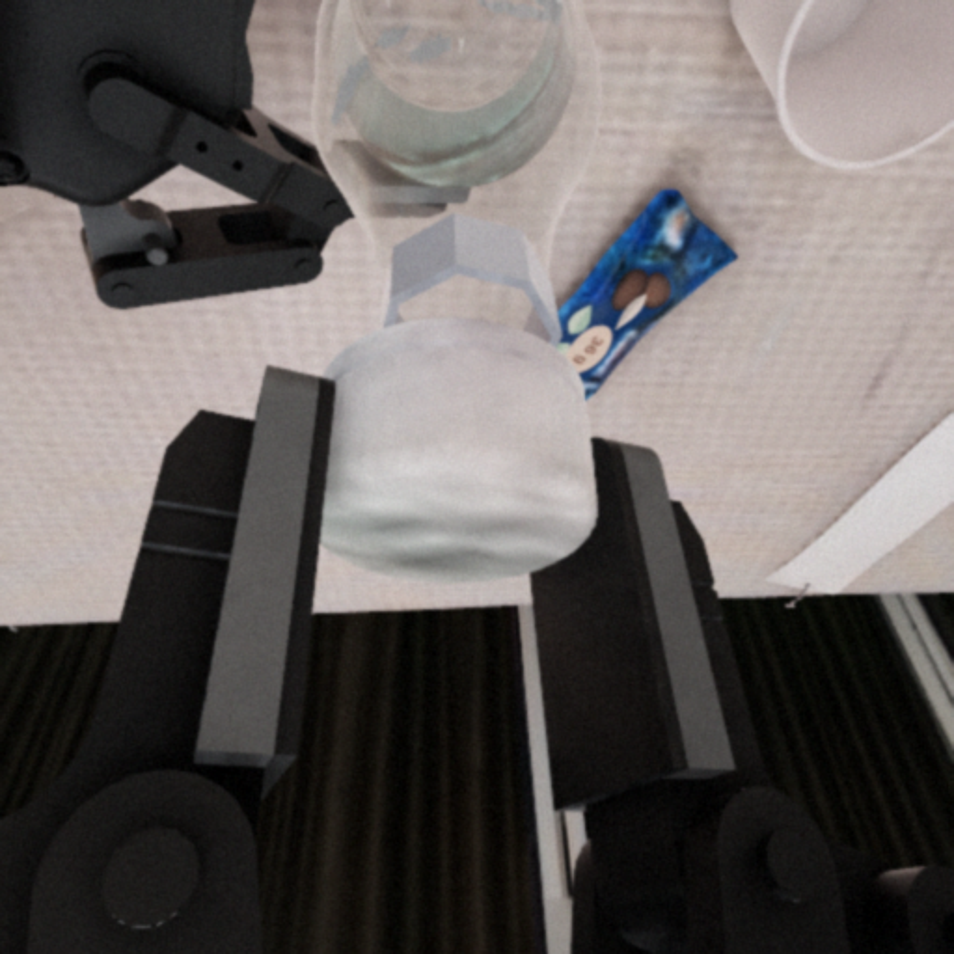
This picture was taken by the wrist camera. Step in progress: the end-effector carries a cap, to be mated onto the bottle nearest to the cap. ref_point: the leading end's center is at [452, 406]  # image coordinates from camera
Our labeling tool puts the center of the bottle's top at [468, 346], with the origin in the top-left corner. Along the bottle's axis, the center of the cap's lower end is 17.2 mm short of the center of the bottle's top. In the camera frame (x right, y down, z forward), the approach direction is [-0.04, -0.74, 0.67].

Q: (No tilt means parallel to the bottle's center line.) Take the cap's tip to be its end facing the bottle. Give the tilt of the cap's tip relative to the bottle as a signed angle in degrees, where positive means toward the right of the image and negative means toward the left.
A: +2°
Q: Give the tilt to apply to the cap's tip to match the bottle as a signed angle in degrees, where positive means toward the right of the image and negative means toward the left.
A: -2°
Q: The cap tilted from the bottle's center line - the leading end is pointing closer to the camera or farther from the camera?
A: Closer
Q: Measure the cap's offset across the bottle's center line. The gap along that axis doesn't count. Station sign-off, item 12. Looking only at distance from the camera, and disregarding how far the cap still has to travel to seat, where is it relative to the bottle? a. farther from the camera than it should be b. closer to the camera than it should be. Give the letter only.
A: b
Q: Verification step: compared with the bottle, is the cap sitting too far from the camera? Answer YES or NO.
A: NO
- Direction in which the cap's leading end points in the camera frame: [-0.01, -0.87, 0.49]
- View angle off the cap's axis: 55°
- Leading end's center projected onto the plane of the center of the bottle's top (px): [450, 321]
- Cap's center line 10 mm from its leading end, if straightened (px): [454, 467]
